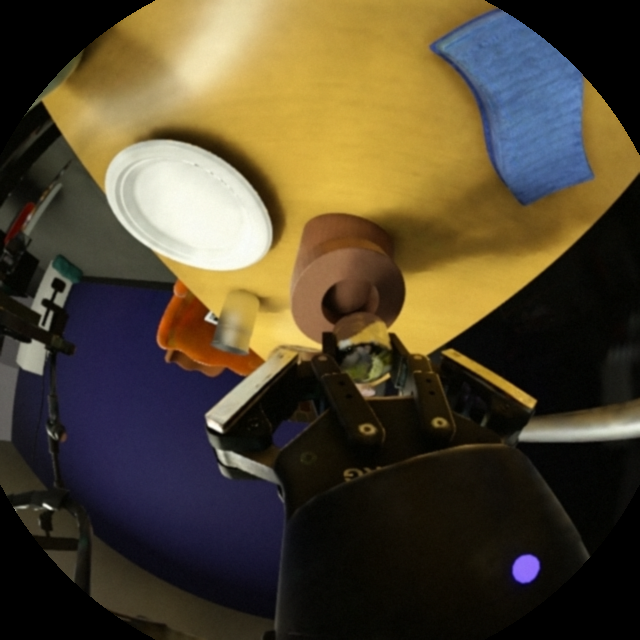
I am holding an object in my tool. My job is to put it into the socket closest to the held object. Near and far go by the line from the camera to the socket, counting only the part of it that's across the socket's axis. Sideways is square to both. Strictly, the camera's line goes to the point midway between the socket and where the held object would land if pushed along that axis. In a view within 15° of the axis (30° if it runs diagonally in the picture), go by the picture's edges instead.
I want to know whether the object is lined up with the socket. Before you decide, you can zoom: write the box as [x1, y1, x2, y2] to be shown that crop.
[270, 250, 410, 390]
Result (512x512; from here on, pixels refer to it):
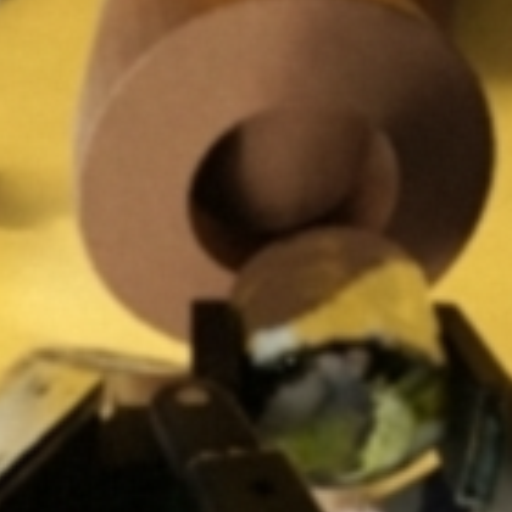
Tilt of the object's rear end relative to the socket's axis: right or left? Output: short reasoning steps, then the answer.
Leading end at (327, 308)
30 mm back along its center line: (343, 425)
If it were straight, that would be at (368, 422)
The difference has a component of 23.8 px left
At about 5.96 px/mm, that's 23.8 / 5.96 = 4.0 mm
Its rear end leans asin(4.0 / 30) = 8° that way, so its leading end points right
Answer: left
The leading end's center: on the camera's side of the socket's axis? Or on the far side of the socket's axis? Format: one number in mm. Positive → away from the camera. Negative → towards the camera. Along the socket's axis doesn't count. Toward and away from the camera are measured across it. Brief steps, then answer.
Leading end at (327, 308), socket at (294, 198)
Gap along the axis ≈ 20.8 mm
Pushed straight in, it lands at (303, 244)
Its miss has a component of 46.6 px away from the camera
Scale that way ≈ 3.88 px/mm
Offset = 46.6 / 3.88 = 12.0 mm
Answer: 12.0
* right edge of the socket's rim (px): (395, 159)
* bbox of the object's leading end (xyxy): [225, 225, 426, 380]
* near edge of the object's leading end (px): (298, 230)
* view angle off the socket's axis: 36 degrees
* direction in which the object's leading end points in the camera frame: [0.03, -0.61, 0.80]
